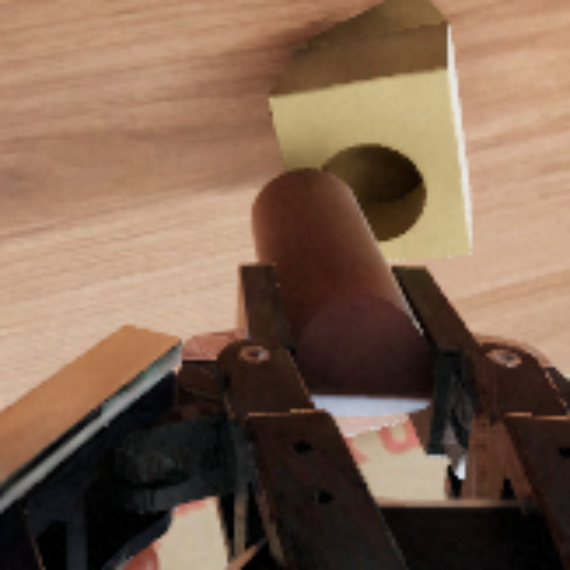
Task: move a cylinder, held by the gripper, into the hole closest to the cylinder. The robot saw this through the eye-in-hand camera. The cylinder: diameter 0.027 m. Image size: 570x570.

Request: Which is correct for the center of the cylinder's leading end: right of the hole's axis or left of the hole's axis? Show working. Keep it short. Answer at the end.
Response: Leading end at (303, 217), hole at (369, 195)
Gap along the axis ≈ 7.0 mm
Pushed straight in, it lands at (307, 205)
Its miss has a component of 56.6 px left
Scale that way ≈ 3.95 px/mm
Offset = 56.6 / 3.95 = 14.3 mm
Answer: left
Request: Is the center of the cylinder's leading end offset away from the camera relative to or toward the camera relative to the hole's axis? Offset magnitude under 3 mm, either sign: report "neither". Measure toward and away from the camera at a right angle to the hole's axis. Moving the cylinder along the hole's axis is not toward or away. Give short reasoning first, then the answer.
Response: Leading end at (303, 217), hole at (369, 195)
Gap along the axis ≈ 7.0 mm
Pushed straight in, it lands at (307, 205)
Its miss has a component of 24.9 px away from the camera
Scale that way ≈ 3.49 px/mm
Offset = 24.9 / 3.49 = 7.1 mm
Answer: away
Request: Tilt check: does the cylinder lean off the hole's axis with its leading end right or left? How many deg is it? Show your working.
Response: Leading end at (303, 217)
50 mm back along its center line: (337, 319)
If it were straight, that would be at (265, 331)
The difference has a component of 66.6 px right
At about 5.09 px/mm, that's 66.6 / 5.09 = 13.1 mm
Its tail end leans asin(13.1 / 50) = 15° that way, so its leading end points left
Answer: left, 15°
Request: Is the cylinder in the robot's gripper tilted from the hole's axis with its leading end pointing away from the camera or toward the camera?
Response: away
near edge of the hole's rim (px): (383, 145)
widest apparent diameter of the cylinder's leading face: 108 px
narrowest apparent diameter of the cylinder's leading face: 96 px
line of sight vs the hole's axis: 26°
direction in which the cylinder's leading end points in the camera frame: [0.00, -0.43, 0.90]
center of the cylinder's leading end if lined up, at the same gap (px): (366, 207)
